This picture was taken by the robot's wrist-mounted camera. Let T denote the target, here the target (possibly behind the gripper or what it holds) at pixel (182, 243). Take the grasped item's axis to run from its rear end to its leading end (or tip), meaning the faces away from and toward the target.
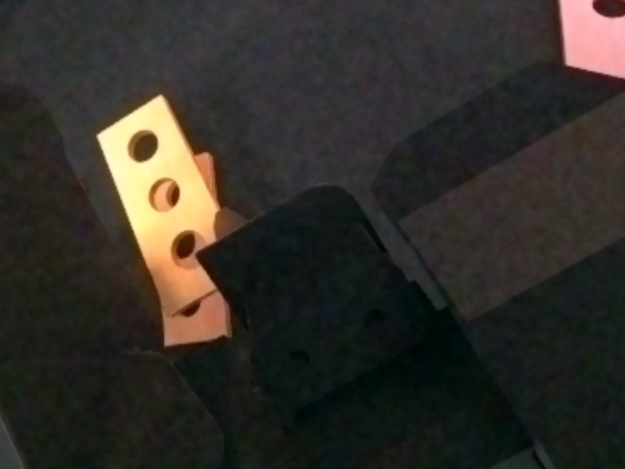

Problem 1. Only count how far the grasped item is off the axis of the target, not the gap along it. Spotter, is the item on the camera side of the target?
Yes
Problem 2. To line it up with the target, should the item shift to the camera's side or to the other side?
the other side
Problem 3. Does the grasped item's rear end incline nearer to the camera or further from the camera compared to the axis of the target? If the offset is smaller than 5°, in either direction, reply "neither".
Nearer
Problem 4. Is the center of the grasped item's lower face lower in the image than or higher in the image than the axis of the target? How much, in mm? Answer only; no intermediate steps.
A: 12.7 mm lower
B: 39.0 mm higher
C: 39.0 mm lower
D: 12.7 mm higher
D
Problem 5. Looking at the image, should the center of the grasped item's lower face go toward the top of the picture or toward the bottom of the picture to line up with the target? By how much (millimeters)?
12.7 mm down
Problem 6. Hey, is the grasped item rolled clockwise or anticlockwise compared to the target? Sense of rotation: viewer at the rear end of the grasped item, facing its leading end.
Anticlockwise
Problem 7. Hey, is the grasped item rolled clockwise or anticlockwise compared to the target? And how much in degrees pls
19° anticlockwise
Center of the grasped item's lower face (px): (169, 197)
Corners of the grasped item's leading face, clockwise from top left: (102, 138), (166, 98), (252, 271), (172, 318)
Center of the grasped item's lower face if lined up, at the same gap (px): (142, 227)
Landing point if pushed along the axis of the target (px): (206, 217)
